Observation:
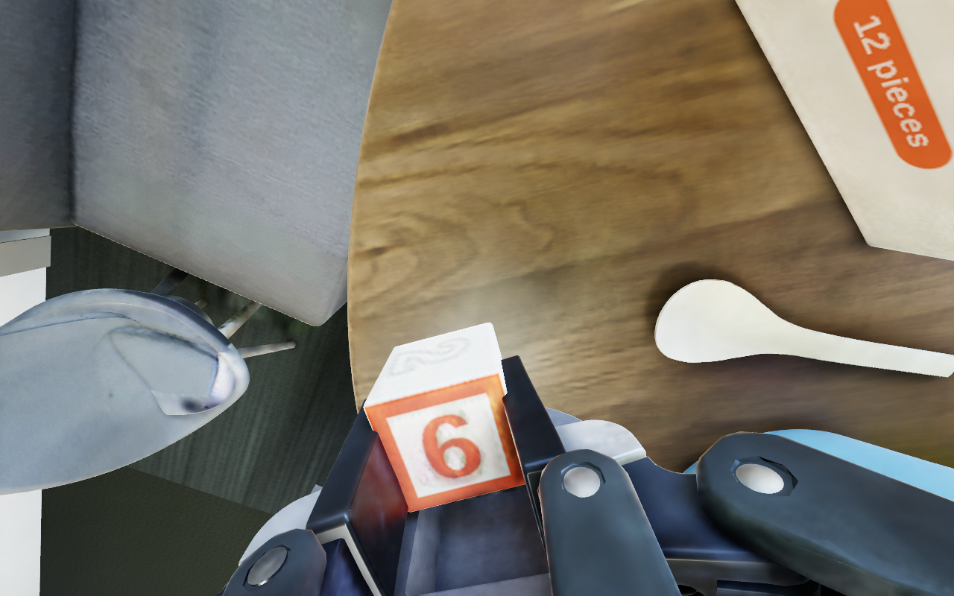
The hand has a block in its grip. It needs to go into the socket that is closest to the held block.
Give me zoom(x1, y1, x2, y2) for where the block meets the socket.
zoom(330, 256, 670, 596)
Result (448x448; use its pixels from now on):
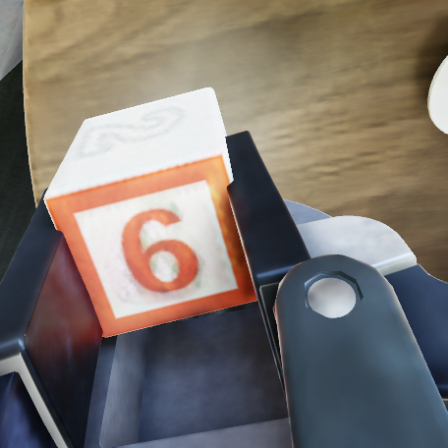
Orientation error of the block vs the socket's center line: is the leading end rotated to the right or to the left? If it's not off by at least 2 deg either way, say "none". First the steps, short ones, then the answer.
Leading end at (183, 259)
20 mm back along its center line: (156, 175)
If it were straight, that would be at (158, 178)
The difference has a component of 1.5 px to the left
At about 5.31 px/mm, that's 1.5 / 5.31 = 0.3 mm
Its back end leans asin(0.3 / 20) = 1° that way, so its leading end points to the right
Answer: none
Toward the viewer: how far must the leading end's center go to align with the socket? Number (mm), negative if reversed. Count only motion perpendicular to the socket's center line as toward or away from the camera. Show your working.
Leading end at (183, 259), socket at (204, 325)
Gap along the axis ≈ 5.3 mm
Pushed straight in, it lands at (189, 279)
Its miss has a component of 49.0 px away from the viewer
Scale that way ≈ 4.22 px/mm
Offset = 49.0 / 4.22 = 11.6 mm
Answer: 11.6
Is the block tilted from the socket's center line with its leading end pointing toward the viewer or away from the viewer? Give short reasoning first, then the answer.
If it were straight, the block would be seen about 48° from end-on
It's seen about 52° from end-on
Its back end leans 52 - 48 = 4° away from the viewer, so its leading end points toward the viewer
Answer: toward
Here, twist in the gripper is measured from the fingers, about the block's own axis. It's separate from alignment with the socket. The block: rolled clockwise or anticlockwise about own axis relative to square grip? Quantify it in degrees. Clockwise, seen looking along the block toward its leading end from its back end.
clockwise, 3 deg
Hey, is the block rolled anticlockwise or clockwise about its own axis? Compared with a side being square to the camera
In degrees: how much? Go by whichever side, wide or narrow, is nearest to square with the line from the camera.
clockwise, 13 deg
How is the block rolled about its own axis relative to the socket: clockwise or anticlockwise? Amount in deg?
anticlockwise, 2 deg
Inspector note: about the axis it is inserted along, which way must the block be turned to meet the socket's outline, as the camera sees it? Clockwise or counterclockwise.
clockwise
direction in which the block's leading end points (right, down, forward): [0.26, 0.93, 0.26]
